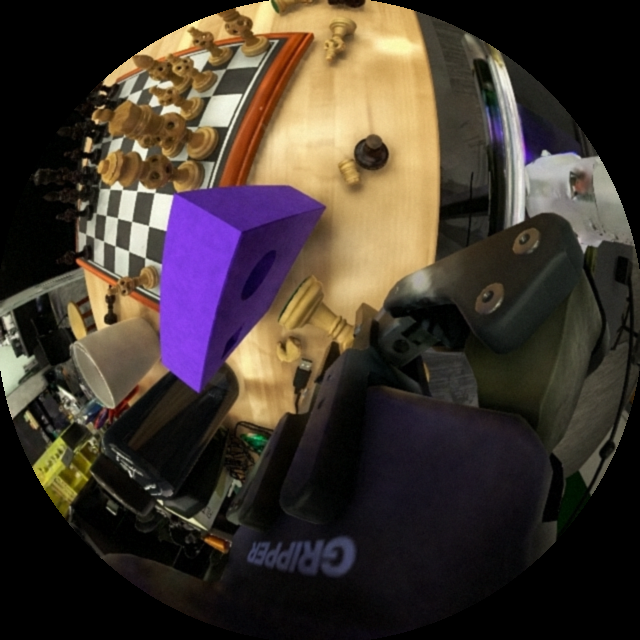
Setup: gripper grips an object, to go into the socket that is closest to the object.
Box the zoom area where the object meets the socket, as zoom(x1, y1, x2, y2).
zoom(230, 200, 390, 360)
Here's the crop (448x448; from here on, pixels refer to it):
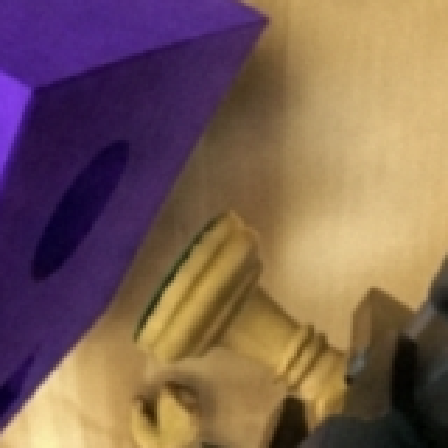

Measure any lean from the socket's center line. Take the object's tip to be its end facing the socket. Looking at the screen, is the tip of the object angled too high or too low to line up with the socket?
Too high

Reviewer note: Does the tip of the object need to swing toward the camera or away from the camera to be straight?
The tip needs to swing 5° toward the camera.

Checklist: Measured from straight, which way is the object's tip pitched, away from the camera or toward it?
The tip is pitched 5° away from the camera.

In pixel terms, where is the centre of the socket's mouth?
[80, 211]

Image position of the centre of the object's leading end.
[181, 277]

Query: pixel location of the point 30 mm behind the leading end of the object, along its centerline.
[312, 368]

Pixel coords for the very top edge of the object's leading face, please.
[229, 209]

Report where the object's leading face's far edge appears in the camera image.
[190, 282]

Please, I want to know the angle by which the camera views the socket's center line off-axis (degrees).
76 degrees

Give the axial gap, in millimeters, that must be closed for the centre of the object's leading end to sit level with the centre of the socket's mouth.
23.2 mm

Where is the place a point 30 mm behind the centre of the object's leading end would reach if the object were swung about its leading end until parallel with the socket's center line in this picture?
[313, 364]

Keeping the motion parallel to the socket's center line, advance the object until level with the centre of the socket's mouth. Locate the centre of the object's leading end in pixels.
[81, 211]
